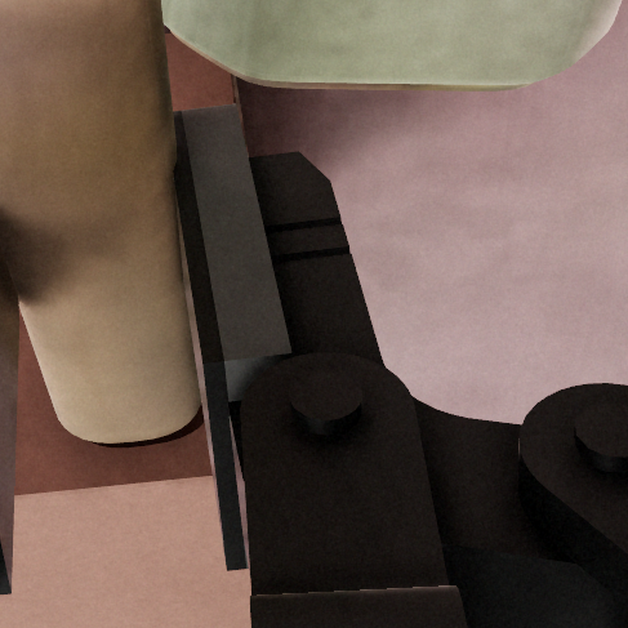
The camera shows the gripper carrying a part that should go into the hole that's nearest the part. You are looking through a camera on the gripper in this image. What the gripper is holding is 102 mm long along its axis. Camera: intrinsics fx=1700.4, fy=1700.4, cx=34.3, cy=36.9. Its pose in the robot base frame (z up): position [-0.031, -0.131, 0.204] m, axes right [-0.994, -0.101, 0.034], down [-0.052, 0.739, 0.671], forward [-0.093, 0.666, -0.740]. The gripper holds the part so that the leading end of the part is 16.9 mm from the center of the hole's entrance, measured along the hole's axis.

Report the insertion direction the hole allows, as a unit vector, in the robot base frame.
[-0.29, 0.96, 0.00]
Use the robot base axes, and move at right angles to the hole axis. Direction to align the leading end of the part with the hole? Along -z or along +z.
-z
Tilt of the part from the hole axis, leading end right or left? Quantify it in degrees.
Left, 1°
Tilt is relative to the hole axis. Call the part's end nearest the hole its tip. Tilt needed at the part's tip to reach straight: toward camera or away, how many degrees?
Toward, 17°
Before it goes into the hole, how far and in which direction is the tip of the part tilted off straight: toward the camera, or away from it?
17° away from the camera
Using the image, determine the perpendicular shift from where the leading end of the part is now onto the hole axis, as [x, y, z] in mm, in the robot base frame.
[0.0, 0.0, -10.7]
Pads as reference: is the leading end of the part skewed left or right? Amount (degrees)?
0°
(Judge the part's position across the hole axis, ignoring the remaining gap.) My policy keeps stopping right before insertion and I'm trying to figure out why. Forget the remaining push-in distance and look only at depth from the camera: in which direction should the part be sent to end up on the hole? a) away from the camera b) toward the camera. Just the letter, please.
a
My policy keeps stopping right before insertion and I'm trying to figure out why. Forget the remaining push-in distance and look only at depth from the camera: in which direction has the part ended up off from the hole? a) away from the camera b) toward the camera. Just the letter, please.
b
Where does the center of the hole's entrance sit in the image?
[141, 399]
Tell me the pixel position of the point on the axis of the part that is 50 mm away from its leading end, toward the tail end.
[89, 217]
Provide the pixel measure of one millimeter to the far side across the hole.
6.3
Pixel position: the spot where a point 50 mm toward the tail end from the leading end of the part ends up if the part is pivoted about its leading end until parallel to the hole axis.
[49, 101]
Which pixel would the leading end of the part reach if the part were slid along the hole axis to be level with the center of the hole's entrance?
[149, 469]
